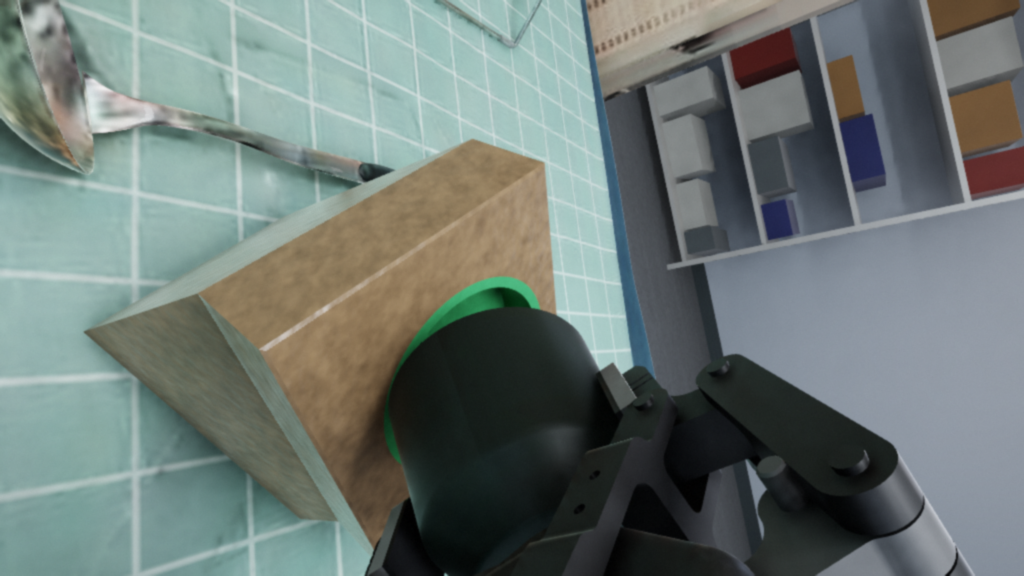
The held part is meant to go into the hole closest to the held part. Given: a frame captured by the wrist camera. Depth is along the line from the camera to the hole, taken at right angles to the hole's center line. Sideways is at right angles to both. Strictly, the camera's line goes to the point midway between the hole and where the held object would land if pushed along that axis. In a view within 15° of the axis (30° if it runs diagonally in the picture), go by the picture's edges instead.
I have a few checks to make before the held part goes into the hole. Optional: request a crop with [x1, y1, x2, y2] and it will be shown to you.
[260, 56, 780, 576]
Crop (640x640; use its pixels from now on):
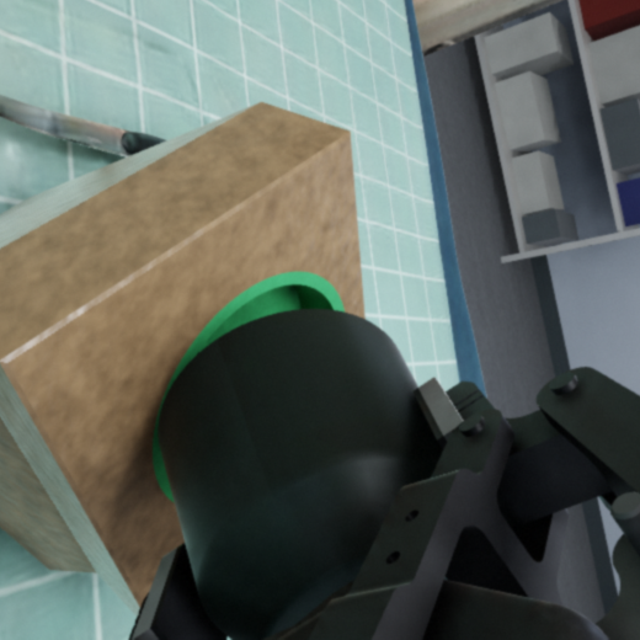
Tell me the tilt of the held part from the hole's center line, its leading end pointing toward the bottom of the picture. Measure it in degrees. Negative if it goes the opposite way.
-24
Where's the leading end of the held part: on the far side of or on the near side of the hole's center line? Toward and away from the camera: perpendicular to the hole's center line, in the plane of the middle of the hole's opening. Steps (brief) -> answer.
Leading end at (288, 414), hole at (261, 393)
Gap along the axis ≈ 20.2 mm
Pushed straight in, it lands at (242, 383)
Its miss has a component of 21.4 px to the near side
Scale that way ≈ 1.75 px/mm
Offset = 21.4 / 1.75 = 12.2 mm
Answer: near side
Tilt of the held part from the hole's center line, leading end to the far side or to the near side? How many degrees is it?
19° to the far side
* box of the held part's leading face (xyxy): [158, 308, 406, 503]
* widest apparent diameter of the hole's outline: 241 px
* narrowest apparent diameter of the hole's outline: 132 px
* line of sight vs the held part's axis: 46°
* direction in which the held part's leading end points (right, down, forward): [-0.29, -0.54, 0.79]
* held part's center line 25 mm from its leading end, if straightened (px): (352, 458)
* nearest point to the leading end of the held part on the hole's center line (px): (306, 423)
